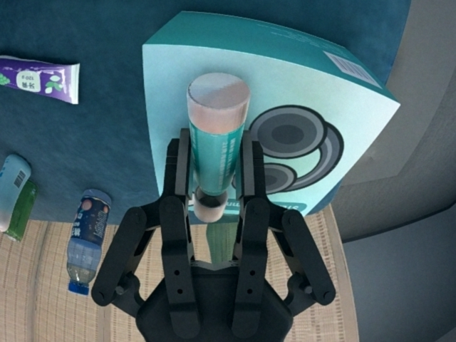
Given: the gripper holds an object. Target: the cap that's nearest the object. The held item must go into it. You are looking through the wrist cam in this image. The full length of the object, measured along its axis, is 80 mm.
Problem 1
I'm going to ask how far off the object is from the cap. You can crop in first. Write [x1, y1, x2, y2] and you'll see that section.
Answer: [150, 100, 290, 240]
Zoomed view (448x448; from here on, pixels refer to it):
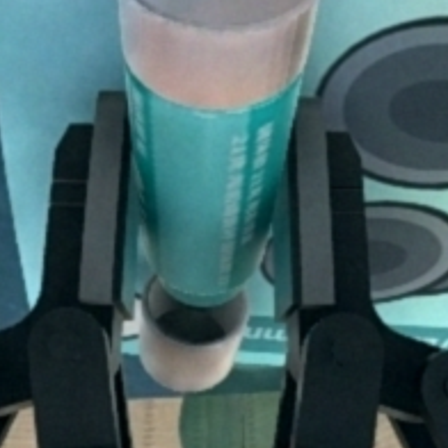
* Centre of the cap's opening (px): (196,301)
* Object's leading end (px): (203,263)
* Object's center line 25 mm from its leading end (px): (206,202)
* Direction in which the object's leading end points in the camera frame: [-0.08, 0.51, 0.86]
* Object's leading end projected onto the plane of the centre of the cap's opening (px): (197,292)
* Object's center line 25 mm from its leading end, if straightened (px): (218,190)
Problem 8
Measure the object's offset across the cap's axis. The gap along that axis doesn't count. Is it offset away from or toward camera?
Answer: Away
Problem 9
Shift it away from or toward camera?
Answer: Toward
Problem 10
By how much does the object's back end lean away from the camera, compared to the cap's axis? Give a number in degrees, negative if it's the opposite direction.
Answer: -8
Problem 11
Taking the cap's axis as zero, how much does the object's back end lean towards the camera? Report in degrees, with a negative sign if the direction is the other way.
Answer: 8
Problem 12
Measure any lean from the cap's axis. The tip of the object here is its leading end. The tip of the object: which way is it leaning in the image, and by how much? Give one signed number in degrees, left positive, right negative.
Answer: -4°
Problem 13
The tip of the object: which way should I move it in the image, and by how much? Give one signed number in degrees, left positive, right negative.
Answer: 4°
